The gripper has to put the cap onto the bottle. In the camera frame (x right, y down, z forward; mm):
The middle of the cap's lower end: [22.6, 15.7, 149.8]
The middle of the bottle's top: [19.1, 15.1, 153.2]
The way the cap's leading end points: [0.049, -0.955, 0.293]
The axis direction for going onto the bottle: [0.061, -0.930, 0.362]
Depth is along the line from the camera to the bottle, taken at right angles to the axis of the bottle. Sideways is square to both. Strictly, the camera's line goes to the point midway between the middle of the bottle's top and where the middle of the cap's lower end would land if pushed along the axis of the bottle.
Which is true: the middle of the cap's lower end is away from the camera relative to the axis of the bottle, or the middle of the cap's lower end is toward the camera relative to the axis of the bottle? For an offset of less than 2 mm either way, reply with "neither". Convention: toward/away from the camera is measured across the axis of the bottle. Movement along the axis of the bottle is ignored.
Toward
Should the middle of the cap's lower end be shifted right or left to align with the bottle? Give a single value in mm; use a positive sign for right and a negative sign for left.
-3.9
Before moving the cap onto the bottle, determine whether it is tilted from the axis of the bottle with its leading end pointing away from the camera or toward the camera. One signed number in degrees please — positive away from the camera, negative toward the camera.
-4.3
